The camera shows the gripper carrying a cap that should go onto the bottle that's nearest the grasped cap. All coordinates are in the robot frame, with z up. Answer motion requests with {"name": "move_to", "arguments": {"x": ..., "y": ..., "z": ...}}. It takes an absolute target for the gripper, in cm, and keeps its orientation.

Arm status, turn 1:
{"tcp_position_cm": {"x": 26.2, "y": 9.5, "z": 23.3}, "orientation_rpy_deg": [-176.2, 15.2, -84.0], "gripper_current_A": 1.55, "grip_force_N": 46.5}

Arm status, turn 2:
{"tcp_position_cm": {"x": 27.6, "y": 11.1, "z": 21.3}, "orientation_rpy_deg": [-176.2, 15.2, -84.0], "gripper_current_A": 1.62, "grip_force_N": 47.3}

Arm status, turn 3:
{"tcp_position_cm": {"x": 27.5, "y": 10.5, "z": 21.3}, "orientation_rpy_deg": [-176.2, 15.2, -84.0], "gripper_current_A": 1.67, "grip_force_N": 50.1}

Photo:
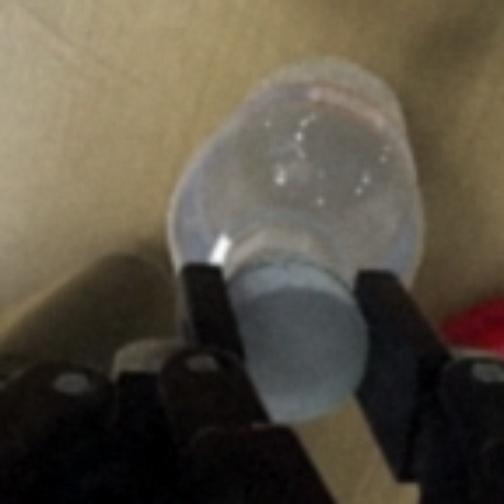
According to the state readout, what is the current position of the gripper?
{"x": 27.5, "y": 10.5, "z": 21.3}
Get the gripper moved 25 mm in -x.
{"name": "move_to", "arguments": {"x": 25.0, "y": 10.5, "z": 21.3}}
